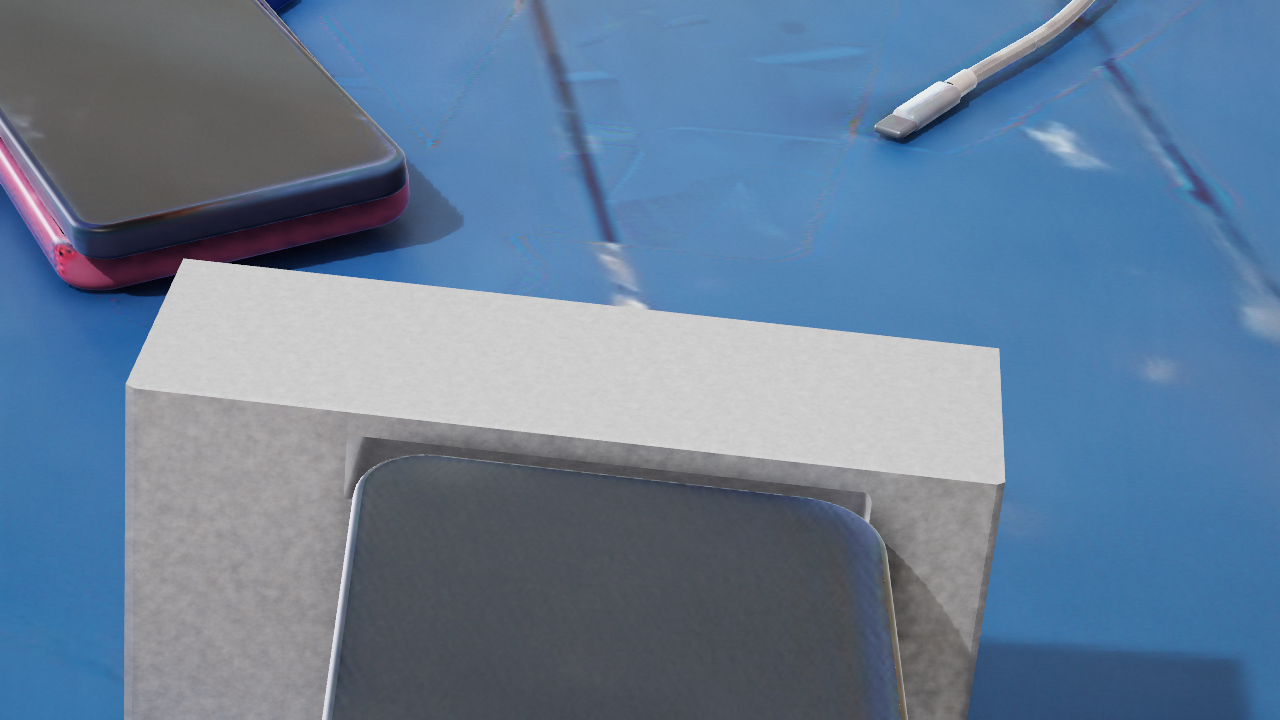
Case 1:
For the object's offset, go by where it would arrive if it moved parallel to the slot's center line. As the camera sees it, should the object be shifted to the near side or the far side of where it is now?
the far side

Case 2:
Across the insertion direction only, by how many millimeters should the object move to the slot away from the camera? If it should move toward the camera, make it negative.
+1.0 mm

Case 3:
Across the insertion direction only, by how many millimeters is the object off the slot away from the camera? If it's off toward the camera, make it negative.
-1.0 mm

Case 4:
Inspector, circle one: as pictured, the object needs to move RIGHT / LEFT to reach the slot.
Left

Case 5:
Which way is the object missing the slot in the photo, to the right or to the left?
It's missing it to the right.

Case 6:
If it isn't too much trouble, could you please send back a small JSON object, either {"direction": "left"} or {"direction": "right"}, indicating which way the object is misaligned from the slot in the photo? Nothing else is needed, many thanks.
{"direction": "right"}

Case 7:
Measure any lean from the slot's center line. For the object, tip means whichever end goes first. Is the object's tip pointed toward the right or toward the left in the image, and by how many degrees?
Toward the left, 5°

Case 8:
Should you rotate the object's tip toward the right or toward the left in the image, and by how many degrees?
Toward the right, 5°

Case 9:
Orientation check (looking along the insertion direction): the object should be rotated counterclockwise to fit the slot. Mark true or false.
True
